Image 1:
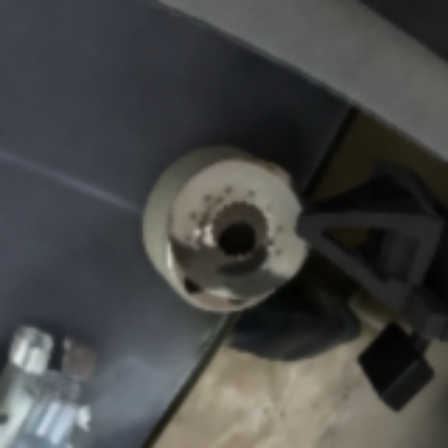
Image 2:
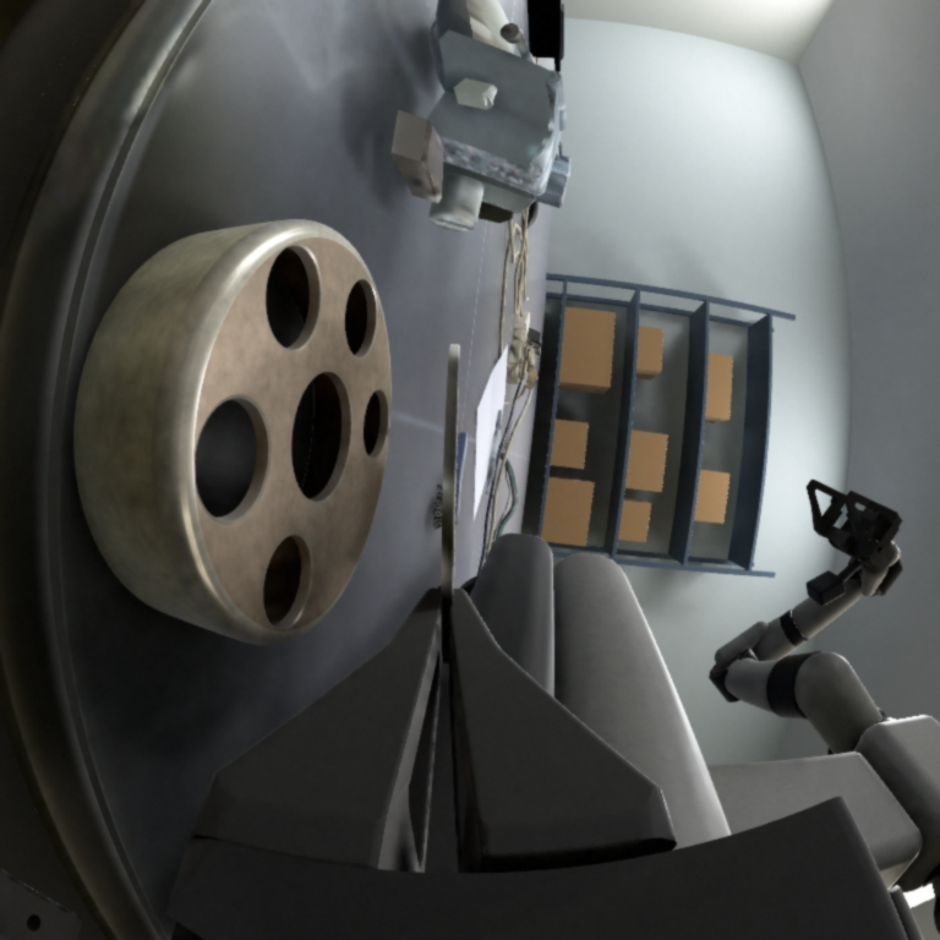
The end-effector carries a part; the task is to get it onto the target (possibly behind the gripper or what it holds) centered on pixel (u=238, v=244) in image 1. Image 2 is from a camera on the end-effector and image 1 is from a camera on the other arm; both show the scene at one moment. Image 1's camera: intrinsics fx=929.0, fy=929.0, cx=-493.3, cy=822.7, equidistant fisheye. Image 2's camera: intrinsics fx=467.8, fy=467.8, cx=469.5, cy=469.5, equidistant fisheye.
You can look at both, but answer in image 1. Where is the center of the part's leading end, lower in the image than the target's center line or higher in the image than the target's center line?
Higher
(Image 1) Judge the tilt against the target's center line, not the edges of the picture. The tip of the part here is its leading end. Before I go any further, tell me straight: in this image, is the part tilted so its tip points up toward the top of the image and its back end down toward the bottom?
Yes
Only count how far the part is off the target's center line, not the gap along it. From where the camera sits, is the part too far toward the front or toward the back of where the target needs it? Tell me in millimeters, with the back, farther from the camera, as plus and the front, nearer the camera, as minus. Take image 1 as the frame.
-32.0 mm
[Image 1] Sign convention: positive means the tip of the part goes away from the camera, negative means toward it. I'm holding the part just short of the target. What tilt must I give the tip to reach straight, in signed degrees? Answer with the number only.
-9
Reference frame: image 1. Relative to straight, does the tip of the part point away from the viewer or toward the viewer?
away
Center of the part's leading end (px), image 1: (241, 229)
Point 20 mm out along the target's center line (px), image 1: (256, 262)
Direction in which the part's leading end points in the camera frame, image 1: [0.18, -0.90, 0.40]
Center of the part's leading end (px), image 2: (447, 503)
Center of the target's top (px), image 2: (325, 436)
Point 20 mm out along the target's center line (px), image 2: (402, 445)
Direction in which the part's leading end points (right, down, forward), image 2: [-1.00, -0.02, -0.03]
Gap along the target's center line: 26.3 mm
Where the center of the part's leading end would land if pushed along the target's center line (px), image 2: (363, 492)
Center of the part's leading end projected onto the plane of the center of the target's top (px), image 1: (216, 206)
